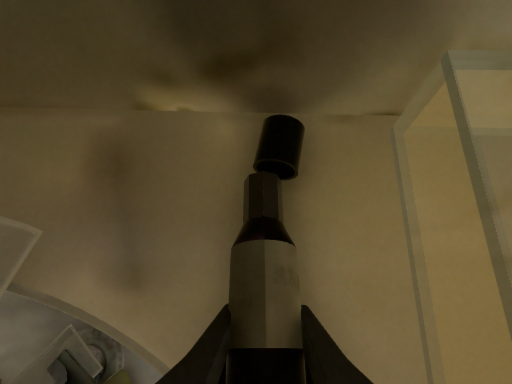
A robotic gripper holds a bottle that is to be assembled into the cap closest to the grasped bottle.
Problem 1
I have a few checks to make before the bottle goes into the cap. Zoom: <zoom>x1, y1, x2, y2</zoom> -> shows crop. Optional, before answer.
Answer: <zoom>140, 120, 380, 360</zoom>
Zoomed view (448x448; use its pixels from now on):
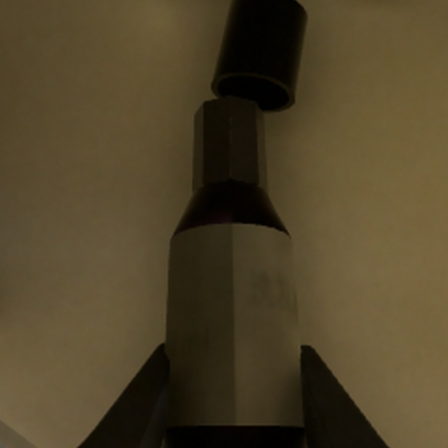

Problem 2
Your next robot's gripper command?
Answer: Tilt the bottle's rear end 11° to the left and 9° away from the viewer, pivoting on its leading end. Shift the bottle 4.6 mm to the right and 1.6 mm away from the viewer. Then slide it straight in.
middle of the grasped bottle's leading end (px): (228, 115)
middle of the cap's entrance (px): (252, 93)
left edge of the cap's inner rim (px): (216, 86)
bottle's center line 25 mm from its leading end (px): (230, 214)
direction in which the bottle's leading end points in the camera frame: [0.00, -0.86, 0.51]
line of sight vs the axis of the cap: 64°
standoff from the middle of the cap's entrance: 7.5 mm
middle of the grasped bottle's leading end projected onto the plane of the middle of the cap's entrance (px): (234, 87)
